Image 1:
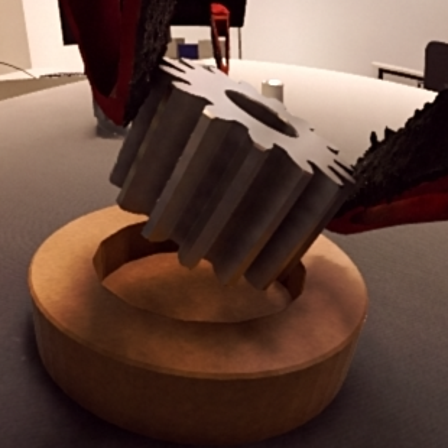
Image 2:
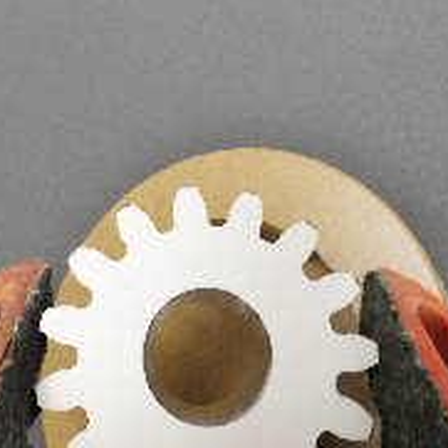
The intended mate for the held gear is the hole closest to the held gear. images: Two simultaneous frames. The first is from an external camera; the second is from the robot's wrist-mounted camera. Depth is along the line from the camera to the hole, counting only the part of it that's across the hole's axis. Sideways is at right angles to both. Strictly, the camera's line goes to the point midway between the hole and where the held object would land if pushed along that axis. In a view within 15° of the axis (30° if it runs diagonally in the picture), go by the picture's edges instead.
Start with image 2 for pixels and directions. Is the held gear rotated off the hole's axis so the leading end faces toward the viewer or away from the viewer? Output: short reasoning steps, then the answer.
Leading end at (199, 352)
20 mm back along its center line: (205, 354)
If it were straight, that would be at (139, 337)
The difference has a component of 61.0 px toward the viewer
At about 6.87 px/mm, that's 61.0 / 6.87 = 8.9 mm
Its back end leans asin(8.9 / 20) = 26° that way, so its leading end points away from the viewer
Answer: away

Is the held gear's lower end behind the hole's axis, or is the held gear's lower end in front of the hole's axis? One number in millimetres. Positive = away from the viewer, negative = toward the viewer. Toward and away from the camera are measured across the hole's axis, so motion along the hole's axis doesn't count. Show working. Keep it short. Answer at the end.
Image 2: leading end at (199, 352), hole at (223, 353)
Image 1: leading end at (203, 214), hole at (200, 258)
Let g be the gap along the axis, d the offset away from image 2's camera, and s the offset downward in image 2
s ≈ 0.7 mm
In image 2 it looks 3.7 mm out along the axis: 0.38 g + 0.93 d - 0.01 s = 3.7
In image 1 it looks 9.0 mm out along the axis: 0.89 g + 0.12 d - 0.45 s = 9.0
Solving: g = 10.5 mm, d = -0.3 mm
Answer: -0.3

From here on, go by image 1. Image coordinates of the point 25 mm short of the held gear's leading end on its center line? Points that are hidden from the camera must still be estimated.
(261, 113)

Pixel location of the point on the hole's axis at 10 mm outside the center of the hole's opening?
(202, 216)

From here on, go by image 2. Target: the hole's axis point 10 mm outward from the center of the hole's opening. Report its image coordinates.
(200, 347)

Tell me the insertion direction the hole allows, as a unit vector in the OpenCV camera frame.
[0.42, 0.42, 0.80]

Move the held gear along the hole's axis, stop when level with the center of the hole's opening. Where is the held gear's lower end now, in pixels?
(223, 358)

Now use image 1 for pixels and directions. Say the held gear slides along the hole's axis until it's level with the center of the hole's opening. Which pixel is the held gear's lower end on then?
(200, 260)
